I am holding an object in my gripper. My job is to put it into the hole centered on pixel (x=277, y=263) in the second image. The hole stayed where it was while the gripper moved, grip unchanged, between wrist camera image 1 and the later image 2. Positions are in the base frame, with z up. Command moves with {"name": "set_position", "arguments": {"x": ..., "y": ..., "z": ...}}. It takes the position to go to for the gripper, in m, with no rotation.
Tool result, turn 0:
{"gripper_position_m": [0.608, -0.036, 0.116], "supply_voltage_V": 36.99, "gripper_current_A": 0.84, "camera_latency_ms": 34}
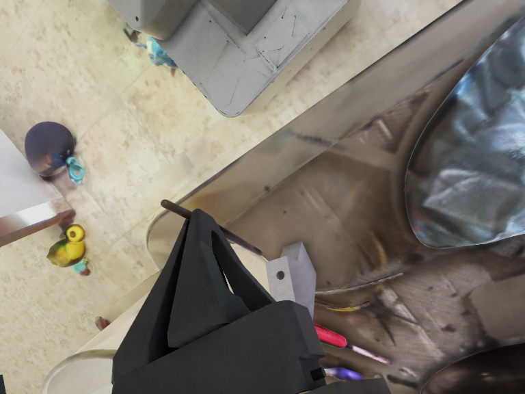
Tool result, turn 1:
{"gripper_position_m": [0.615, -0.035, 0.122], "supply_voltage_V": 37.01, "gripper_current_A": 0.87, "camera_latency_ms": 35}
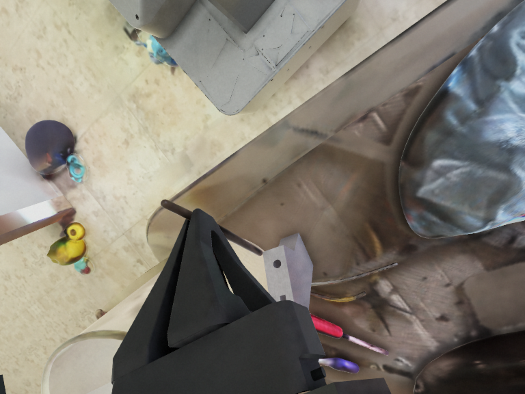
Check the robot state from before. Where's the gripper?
[0.615, -0.035, 0.122]

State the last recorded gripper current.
0.87 A
